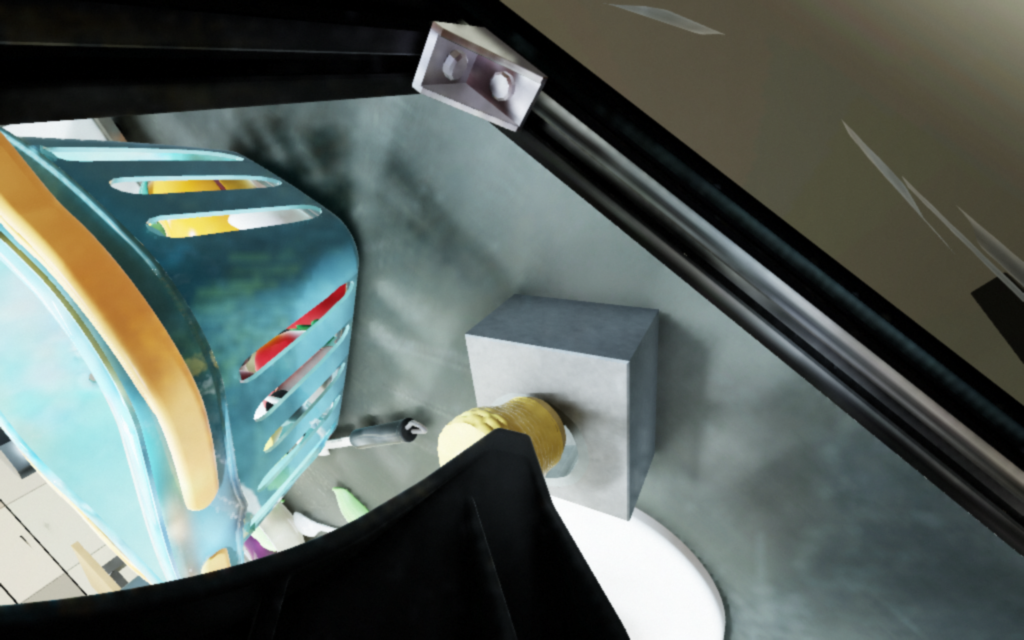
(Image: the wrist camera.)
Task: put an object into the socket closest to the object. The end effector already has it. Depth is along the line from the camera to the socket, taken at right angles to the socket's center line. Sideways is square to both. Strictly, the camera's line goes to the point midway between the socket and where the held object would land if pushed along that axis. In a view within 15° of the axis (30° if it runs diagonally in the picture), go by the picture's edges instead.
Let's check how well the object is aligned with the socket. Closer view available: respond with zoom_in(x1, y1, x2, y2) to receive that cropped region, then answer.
zoom_in(480, 340, 690, 550)
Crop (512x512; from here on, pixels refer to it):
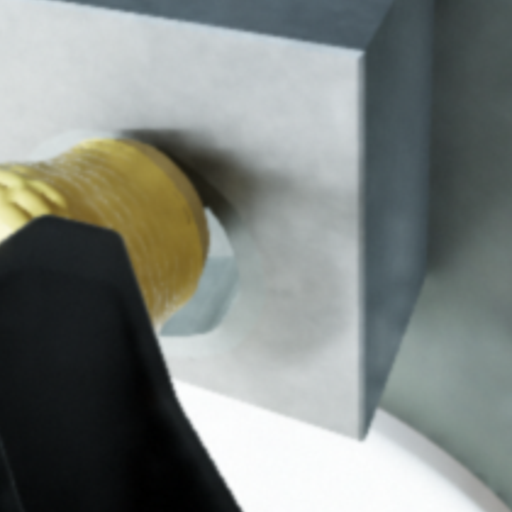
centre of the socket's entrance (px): (133, 247)
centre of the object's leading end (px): (144, 211)
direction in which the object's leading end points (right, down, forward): [0.64, -0.28, 0.71]
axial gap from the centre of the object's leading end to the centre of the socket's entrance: 4.0 mm
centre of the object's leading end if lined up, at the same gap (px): (122, 262)
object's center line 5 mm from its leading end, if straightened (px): (130, 230)
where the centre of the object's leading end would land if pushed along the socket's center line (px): (155, 196)
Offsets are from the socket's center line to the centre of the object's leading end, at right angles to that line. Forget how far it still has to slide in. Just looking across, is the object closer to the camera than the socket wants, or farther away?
closer
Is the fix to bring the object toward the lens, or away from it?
Away from the lens, 13.0 mm.
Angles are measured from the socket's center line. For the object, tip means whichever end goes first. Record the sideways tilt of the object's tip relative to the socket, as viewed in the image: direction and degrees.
Right, 13°
